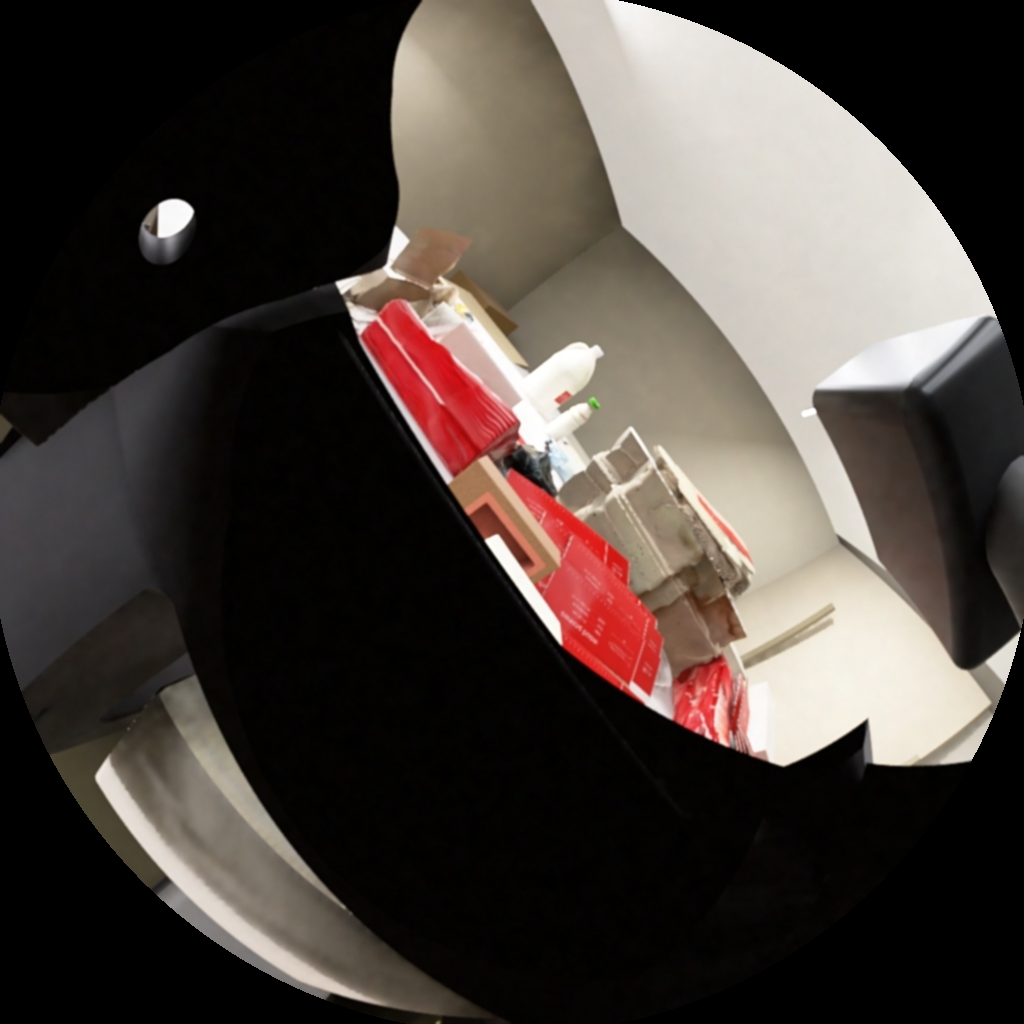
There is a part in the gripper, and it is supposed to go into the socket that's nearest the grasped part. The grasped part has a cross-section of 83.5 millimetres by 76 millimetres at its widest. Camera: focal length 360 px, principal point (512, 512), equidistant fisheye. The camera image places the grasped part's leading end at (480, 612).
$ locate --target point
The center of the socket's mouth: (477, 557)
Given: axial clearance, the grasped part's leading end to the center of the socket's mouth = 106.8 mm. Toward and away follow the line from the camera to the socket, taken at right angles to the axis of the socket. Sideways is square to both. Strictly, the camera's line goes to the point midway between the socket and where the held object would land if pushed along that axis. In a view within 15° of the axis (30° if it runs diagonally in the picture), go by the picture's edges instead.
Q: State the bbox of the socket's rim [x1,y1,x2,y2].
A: [422, 501, 535, 607]
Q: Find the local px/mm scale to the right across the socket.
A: 1.0
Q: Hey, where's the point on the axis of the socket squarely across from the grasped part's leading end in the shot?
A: (447, 610)
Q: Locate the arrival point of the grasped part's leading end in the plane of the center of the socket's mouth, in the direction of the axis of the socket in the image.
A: (501, 557)
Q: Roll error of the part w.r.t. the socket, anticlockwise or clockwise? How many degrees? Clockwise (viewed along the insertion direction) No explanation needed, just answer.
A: Clockwise, 1°
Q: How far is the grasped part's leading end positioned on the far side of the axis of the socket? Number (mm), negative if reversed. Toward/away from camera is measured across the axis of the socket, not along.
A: -11.0
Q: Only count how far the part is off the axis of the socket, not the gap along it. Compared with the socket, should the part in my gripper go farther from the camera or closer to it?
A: It should go farther from the camera.
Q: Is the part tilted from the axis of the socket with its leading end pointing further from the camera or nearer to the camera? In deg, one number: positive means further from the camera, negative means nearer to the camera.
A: +13
